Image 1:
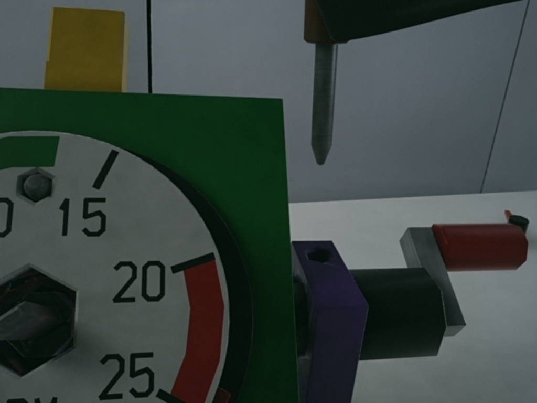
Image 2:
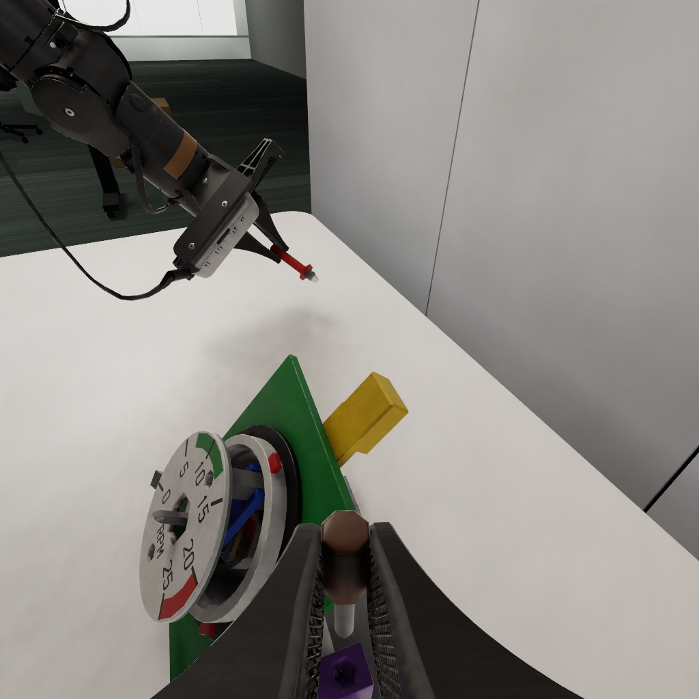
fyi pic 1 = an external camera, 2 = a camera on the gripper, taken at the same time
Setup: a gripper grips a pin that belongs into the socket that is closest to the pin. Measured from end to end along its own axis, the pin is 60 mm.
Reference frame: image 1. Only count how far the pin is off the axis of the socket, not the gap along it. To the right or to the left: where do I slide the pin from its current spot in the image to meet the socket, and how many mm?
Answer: To the right, 2.8 mm
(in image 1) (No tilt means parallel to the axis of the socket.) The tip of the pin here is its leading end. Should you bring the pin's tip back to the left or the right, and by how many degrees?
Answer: The left, 4°
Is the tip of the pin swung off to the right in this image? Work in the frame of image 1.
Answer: Yes.
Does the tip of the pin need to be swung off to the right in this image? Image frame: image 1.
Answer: No.
